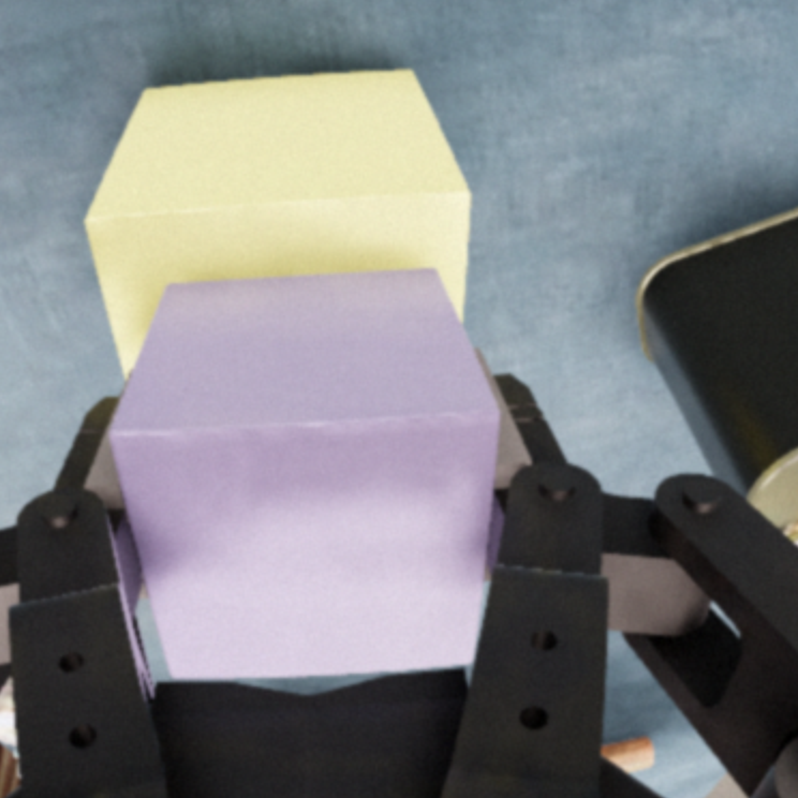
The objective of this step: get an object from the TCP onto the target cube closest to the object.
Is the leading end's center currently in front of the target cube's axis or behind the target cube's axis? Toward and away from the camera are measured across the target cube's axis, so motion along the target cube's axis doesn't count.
behind
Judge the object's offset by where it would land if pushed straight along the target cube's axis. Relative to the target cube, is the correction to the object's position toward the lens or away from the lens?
Toward the lens
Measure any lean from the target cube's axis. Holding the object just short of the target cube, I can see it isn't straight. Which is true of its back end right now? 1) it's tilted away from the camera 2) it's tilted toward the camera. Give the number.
2
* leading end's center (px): (308, 392)
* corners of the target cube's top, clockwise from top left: (81, 219), (473, 191), (451, 462), (152, 479)
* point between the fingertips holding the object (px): (308, 417)
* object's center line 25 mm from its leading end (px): (310, 467)
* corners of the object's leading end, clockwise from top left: (165, 282), (436, 266), (431, 484), (199, 497)
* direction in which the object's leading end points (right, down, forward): [-0.01, -0.42, 0.91]
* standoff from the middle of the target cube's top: 7 mm
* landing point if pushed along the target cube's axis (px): (307, 368)
